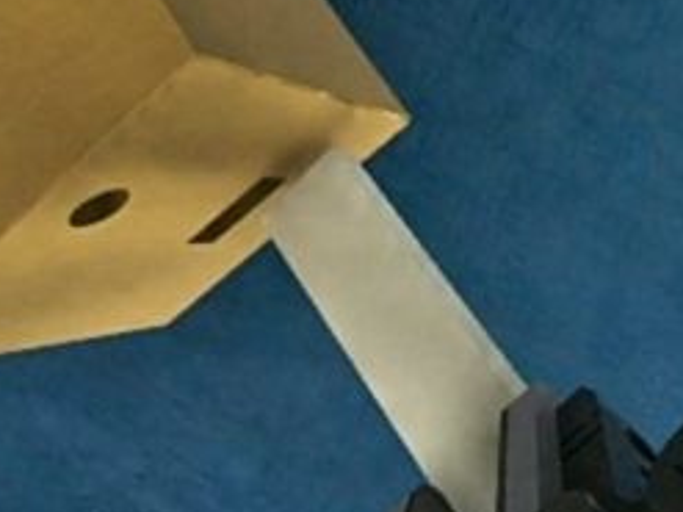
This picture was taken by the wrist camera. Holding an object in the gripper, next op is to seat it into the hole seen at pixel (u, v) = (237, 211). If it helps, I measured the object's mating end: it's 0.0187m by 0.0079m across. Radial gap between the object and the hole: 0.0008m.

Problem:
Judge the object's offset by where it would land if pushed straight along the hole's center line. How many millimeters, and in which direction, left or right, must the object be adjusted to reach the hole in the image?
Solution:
13.0 mm, left
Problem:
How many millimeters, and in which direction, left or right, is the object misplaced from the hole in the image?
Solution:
13.0 mm, right
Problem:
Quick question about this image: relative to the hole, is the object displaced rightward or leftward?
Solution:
It's displaced rightward.
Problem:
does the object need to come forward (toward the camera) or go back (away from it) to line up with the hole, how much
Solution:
back, 6.4 mm
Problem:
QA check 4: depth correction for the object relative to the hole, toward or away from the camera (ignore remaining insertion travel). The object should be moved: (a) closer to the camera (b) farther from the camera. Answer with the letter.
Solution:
b
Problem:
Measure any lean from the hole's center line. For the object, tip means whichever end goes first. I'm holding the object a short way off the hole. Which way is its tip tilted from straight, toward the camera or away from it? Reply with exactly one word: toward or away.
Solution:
away
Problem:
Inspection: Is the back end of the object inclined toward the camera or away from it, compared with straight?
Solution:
The back end is inclined 10° toward the camera.
